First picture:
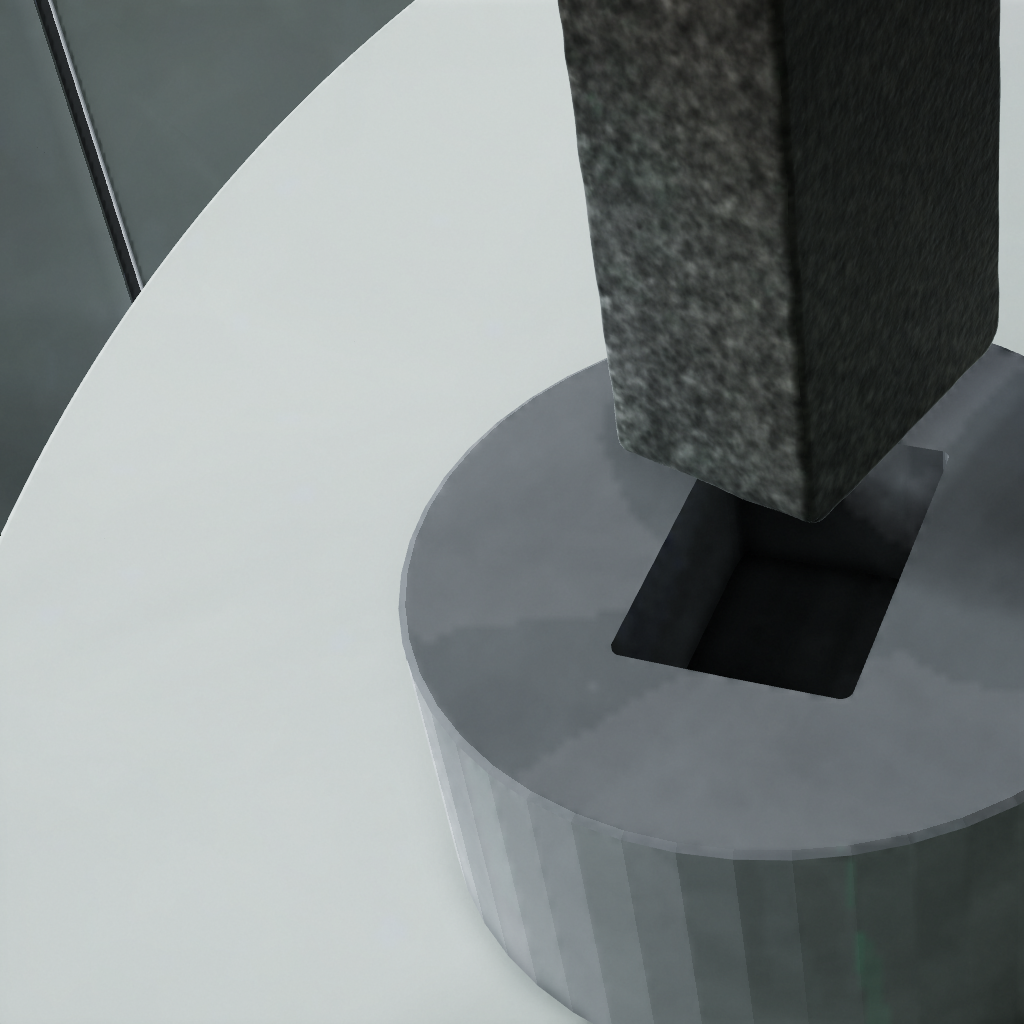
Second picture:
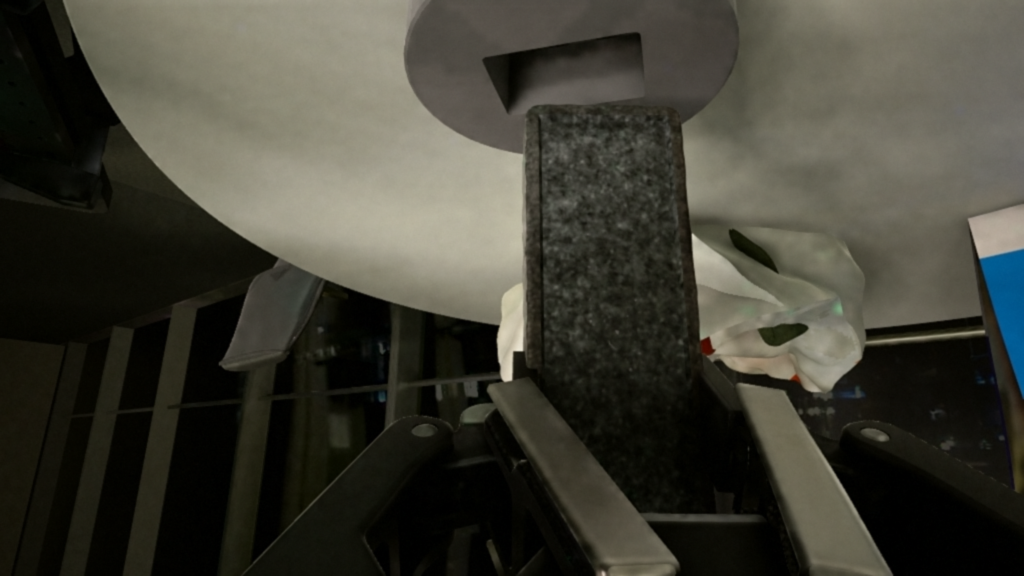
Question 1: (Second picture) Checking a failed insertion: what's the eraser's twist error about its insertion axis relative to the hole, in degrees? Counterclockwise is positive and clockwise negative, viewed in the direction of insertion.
-16.0°

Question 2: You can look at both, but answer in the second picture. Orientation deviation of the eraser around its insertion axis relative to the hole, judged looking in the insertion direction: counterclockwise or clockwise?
clockwise

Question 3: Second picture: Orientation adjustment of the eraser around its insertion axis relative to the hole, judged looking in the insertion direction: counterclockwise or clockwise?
counterclockwise

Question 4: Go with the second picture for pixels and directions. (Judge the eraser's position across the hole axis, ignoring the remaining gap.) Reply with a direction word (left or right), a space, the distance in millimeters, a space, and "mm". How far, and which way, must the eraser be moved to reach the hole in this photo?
left 9 mm

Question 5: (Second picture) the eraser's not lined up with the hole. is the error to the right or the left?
to the right

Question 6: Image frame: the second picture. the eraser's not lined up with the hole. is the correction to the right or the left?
to the left

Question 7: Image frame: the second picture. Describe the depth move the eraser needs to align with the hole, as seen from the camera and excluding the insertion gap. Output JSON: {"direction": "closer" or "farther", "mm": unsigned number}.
{"direction": "closer", "mm": 1}

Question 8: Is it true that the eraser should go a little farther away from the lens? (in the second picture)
No
